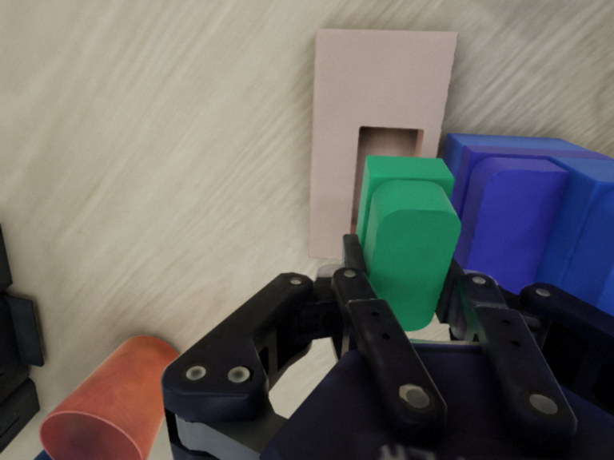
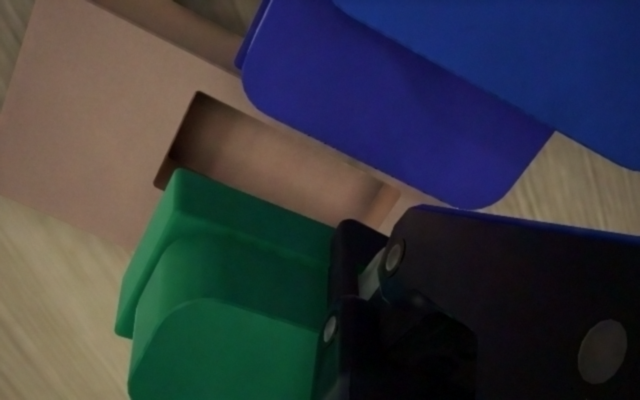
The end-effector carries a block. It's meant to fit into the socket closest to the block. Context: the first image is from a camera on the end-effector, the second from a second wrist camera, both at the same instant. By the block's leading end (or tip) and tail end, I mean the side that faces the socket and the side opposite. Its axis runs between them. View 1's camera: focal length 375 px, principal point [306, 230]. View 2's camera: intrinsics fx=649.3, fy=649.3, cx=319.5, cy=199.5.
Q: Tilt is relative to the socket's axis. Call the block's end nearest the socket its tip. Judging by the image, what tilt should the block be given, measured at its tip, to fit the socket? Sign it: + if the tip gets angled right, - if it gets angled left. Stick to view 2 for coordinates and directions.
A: 11°

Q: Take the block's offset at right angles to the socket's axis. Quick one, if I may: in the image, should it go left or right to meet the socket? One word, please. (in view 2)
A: left
